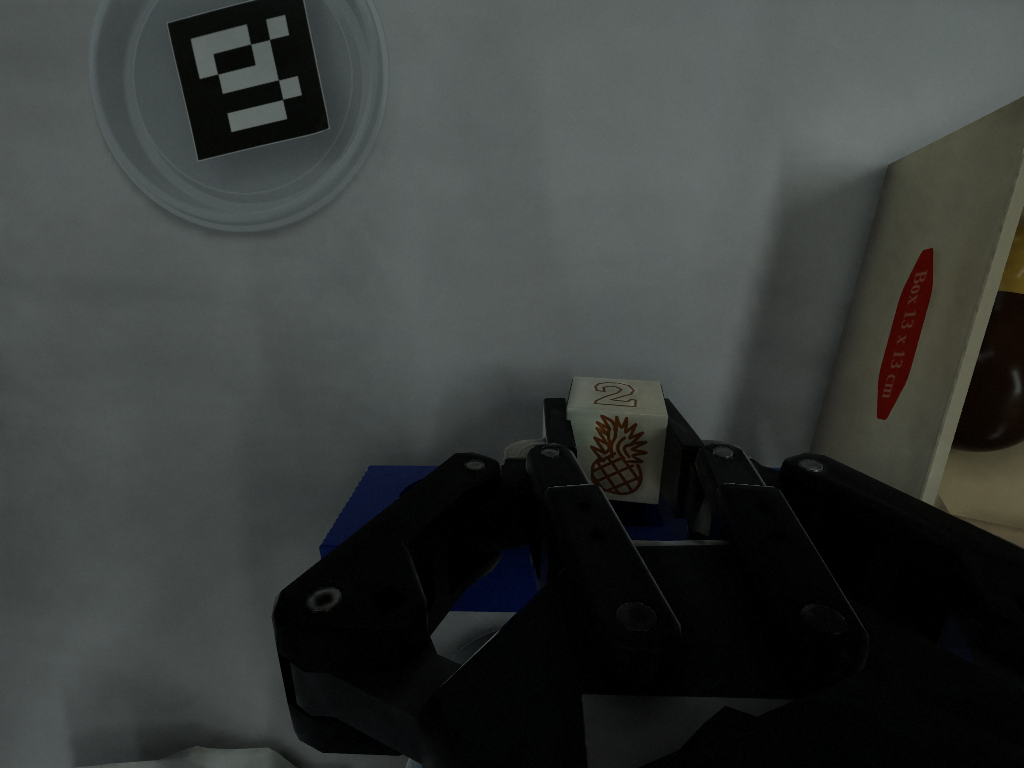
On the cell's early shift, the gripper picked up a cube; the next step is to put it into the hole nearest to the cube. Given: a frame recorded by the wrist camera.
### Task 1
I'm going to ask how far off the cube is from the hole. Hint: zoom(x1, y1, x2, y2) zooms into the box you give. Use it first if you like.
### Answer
zoom(520, 340, 730, 550)
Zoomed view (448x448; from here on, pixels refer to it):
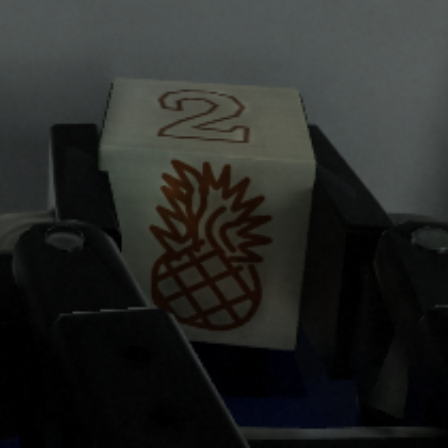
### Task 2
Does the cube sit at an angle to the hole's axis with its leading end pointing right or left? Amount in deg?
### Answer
left, 1°
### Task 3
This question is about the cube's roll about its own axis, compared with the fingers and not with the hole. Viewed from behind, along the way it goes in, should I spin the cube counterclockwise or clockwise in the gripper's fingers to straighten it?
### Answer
counterclockwise
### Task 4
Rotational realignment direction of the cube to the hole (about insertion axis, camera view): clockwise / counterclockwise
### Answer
counterclockwise
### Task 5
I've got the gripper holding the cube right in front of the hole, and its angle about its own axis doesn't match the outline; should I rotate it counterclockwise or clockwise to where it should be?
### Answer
Rotate it 8° counterclockwise.
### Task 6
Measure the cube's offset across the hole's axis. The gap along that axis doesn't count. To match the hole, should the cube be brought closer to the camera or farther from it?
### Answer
Closer
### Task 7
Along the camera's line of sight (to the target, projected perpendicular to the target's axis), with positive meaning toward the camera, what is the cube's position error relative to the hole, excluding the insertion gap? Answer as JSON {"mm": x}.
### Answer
{"mm": -2.5}
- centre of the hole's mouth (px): [189, 338]
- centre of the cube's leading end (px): [192, 290]
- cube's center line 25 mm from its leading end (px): [203, 143]
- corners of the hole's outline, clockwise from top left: [87, 287], [268, 288], [310, 398], [96, 396]
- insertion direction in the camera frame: [0.02, 0.94, 0.35]
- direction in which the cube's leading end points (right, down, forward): [0.00, 0.94, 0.35]
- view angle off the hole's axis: 58°
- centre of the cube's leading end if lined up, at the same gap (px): [191, 298]
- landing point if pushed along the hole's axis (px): [190, 329]
